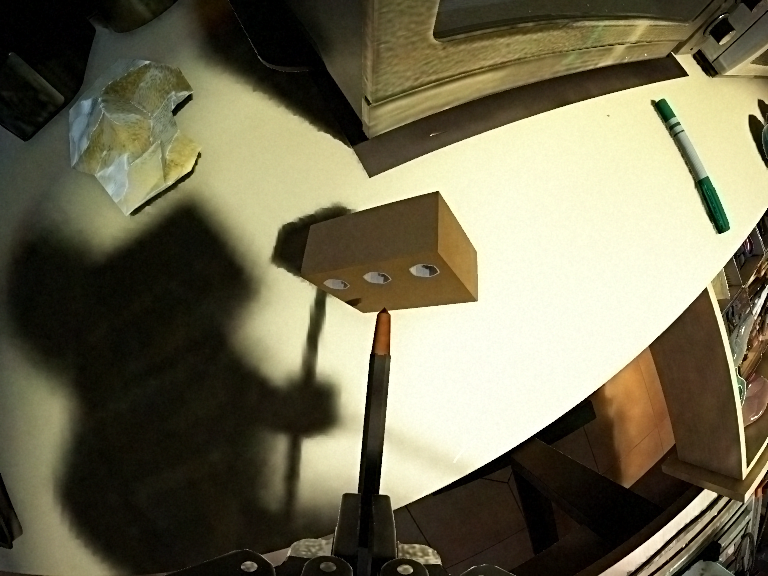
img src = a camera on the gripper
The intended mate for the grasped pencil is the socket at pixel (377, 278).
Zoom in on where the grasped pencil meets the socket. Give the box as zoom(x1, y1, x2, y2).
zoom(310, 240, 450, 380)
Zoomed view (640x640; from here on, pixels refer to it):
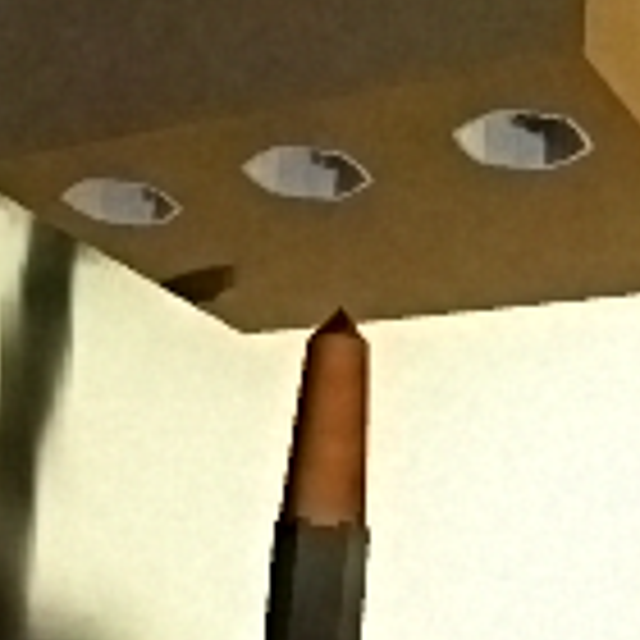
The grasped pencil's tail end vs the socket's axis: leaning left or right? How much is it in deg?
0 degrees
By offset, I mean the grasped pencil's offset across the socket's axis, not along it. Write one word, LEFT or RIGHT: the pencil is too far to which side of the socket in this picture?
RIGHT
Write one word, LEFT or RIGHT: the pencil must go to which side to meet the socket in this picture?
LEFT
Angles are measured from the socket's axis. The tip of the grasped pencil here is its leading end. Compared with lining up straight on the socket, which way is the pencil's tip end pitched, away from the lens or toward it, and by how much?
Toward the lens, 5°
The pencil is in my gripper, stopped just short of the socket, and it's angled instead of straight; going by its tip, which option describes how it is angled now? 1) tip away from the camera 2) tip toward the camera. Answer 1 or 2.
2
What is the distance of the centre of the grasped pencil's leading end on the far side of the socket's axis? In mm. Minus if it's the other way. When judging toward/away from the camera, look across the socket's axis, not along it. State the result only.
5.7
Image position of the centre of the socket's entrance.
(306, 174)
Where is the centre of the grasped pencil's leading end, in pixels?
(341, 307)
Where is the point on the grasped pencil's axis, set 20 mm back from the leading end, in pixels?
(320, 548)
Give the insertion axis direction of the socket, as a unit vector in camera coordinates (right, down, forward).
[0.09, -0.92, 0.38]
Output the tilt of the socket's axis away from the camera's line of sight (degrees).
66 degrees
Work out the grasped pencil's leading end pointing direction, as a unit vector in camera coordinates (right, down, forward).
[0.08, -0.95, 0.30]
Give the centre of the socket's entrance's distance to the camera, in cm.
12.8 cm
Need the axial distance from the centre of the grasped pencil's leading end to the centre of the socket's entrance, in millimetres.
9.1 mm
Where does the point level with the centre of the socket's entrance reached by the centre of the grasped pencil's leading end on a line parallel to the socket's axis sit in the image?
(350, 205)
